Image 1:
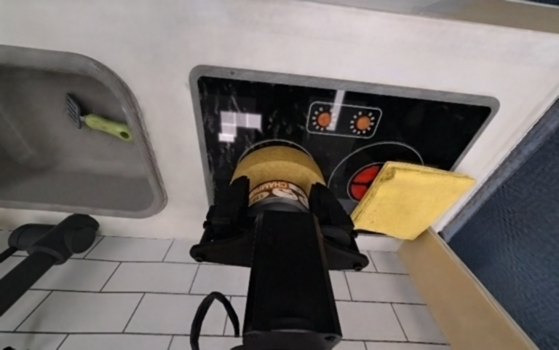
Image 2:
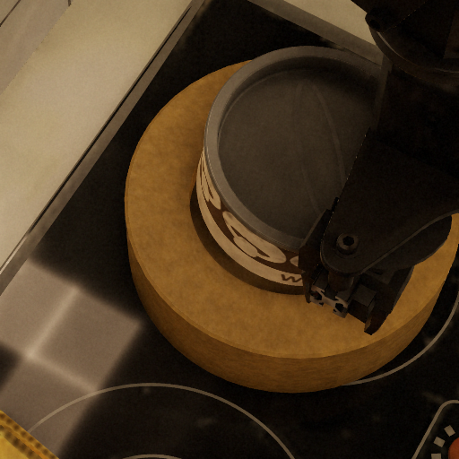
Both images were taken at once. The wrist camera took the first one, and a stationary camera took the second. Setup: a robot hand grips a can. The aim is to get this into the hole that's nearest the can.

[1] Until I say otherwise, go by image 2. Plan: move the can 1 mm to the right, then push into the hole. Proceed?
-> No. That move goes the wrong way. Tilt the can's rear end 6.9° to the left and 2.6° away from the viewer, pivoting on its leading end. Shift the can 1 mm to the left. Then slide it straight in.
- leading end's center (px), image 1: (277, 209)
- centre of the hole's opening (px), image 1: (277, 205)
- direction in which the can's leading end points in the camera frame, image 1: [-0.02, -0.44, 0.90]
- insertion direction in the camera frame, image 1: [-0.01, -0.55, 0.84]
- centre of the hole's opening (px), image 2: (293, 198)
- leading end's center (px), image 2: (298, 189)
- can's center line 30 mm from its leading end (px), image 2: (318, 147)
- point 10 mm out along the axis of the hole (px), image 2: (296, 183)
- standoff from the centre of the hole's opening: 6 mm
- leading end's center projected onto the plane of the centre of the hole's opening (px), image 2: (297, 197)
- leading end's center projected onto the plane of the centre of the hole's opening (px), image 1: (277, 205)
